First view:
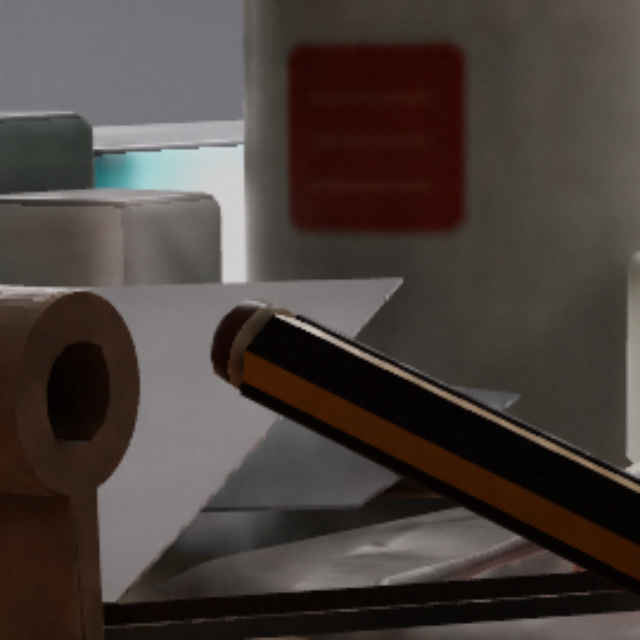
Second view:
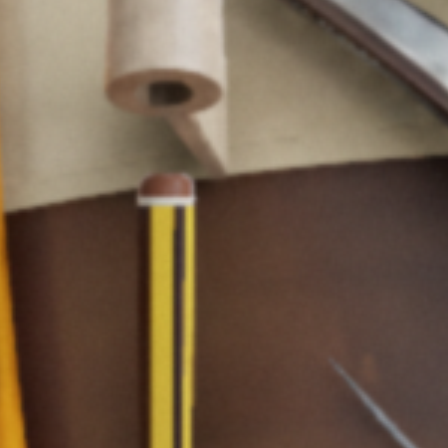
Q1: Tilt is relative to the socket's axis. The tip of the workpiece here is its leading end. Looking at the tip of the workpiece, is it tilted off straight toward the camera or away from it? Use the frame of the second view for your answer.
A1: Toward
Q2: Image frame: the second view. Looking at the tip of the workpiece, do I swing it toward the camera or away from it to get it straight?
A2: Away
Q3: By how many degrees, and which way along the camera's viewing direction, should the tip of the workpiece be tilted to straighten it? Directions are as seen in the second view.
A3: 19.1° away from the camera
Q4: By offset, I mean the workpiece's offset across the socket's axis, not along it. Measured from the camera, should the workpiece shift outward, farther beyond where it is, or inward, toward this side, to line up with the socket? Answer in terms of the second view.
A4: Outward
